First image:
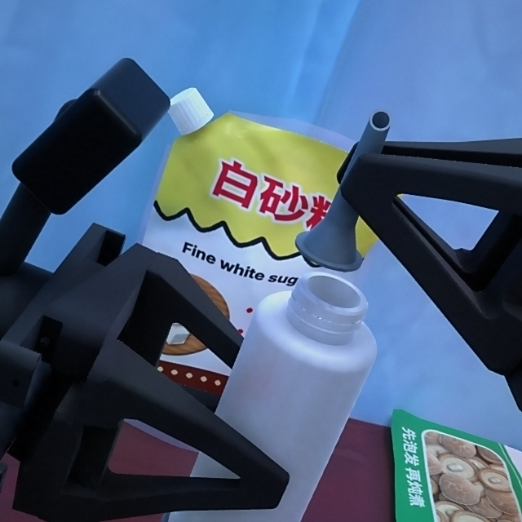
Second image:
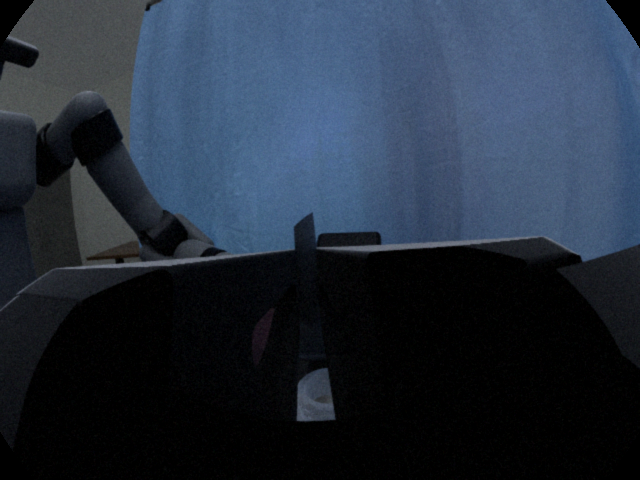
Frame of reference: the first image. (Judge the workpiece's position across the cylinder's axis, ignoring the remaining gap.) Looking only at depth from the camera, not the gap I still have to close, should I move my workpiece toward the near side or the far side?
Toward the far side.
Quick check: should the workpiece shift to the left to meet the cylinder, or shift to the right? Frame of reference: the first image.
It should shift to the right.
